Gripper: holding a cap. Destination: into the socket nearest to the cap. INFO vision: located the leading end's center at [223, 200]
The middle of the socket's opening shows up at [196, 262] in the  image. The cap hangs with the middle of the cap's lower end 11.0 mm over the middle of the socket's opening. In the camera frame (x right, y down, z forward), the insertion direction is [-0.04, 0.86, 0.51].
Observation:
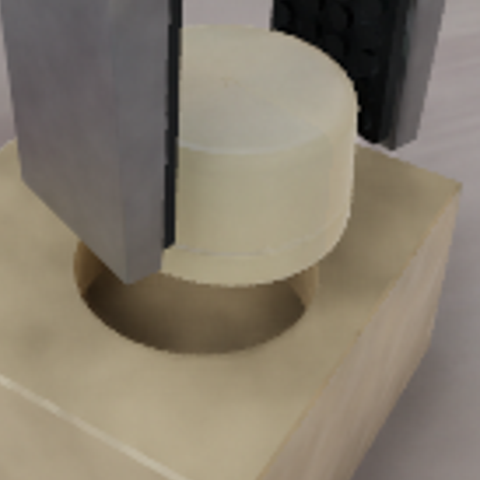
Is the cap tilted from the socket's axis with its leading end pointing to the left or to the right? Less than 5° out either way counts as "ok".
ok
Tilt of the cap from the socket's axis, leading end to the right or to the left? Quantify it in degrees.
0°
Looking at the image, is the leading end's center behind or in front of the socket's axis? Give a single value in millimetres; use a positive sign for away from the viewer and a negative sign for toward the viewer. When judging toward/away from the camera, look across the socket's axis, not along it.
-0.9
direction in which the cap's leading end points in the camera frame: [-0.03, 0.86, 0.51]
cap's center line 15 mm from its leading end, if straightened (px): [230, 97]
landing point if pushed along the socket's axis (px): [218, 269]
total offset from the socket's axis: 3.0 mm
